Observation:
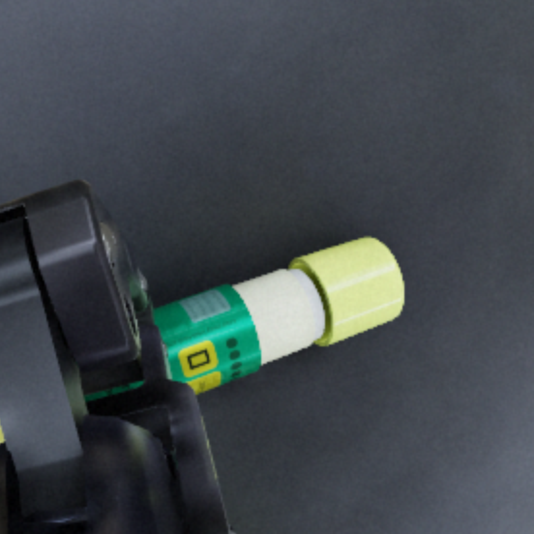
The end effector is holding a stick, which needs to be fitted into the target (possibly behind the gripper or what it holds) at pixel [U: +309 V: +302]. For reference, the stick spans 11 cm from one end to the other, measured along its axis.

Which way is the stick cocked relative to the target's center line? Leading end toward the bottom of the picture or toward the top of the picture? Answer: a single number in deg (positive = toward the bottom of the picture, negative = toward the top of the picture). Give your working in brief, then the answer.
Leading end at (306, 303)
30 mm back along its center line: (225, 333)
If it were straight, that would be at (225, 331)
The difference has a component of 1.3 px toward the bottom of the picture
At about 3.13 px/mm, that's 1.3 / 3.13 = 0.4 mm
Its rear end leans asin(0.4 / 30) = 1° that way, so its leading end points toward the top of the picture
So: -1
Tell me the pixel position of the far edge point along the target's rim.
(294, 308)
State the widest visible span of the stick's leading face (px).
74
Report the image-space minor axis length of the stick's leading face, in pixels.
30
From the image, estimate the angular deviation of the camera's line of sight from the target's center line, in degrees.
66
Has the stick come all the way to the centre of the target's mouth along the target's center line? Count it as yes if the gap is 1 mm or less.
Yes
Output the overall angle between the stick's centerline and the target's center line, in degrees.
1
